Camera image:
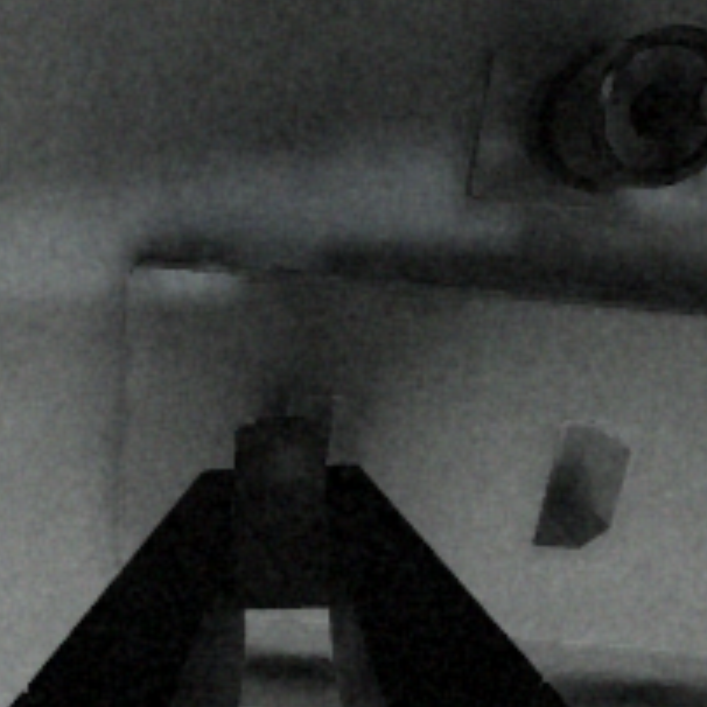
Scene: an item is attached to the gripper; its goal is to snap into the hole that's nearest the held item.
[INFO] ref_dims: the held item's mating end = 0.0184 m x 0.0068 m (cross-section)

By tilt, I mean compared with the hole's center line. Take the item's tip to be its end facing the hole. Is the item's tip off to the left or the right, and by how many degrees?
The right, 3°
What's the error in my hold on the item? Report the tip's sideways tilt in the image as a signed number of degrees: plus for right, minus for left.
3°
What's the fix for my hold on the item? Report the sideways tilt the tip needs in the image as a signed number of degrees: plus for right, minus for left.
-3°
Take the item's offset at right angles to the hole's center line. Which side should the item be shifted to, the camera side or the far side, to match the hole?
The camera side, 1.5 mm.
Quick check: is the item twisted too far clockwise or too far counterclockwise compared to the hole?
counterclockwise
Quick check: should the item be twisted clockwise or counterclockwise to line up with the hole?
clockwise
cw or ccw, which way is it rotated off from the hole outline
ccw
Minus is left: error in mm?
-3.9 mm
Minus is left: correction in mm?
3.9 mm
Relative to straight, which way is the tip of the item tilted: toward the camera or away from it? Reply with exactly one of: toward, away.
away
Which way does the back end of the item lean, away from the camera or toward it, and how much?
Toward the camera, 6 degrees.
